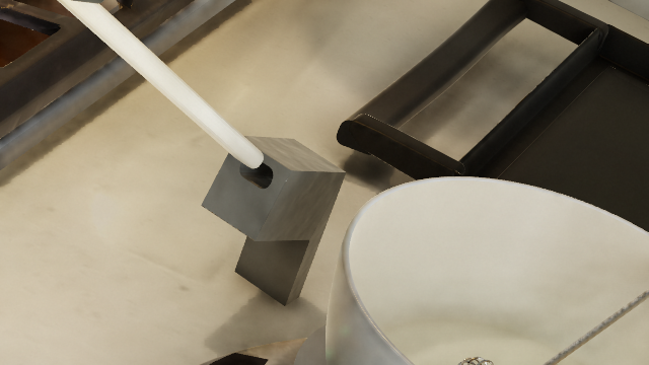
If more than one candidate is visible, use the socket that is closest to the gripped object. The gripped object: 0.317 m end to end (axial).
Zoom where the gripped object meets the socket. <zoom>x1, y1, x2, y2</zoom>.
<zoom>180, 100, 290, 210</zoom>
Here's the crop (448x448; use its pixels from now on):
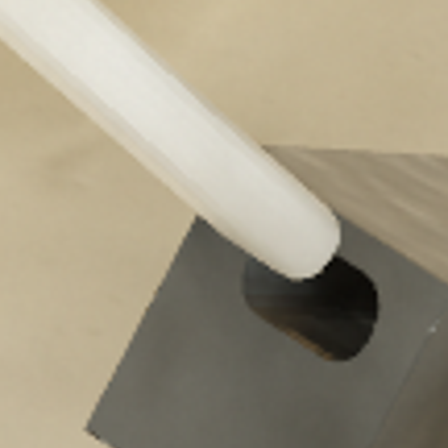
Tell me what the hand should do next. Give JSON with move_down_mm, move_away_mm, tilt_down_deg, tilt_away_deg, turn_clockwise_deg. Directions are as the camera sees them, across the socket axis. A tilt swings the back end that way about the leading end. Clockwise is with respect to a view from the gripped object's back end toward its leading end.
{"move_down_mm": 6.1, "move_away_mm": -0.3, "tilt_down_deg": 20, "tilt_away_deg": -1, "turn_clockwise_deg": 0}
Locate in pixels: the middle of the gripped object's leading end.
(289, 233)
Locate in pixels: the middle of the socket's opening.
(310, 294)
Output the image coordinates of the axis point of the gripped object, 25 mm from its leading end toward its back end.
(185, 146)
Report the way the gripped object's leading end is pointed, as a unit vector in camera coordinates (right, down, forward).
[0.40, 0.34, 0.85]
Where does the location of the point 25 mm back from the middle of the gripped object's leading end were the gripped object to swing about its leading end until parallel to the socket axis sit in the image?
(179, 229)
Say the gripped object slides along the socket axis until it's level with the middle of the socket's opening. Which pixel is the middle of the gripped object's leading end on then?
(310, 234)
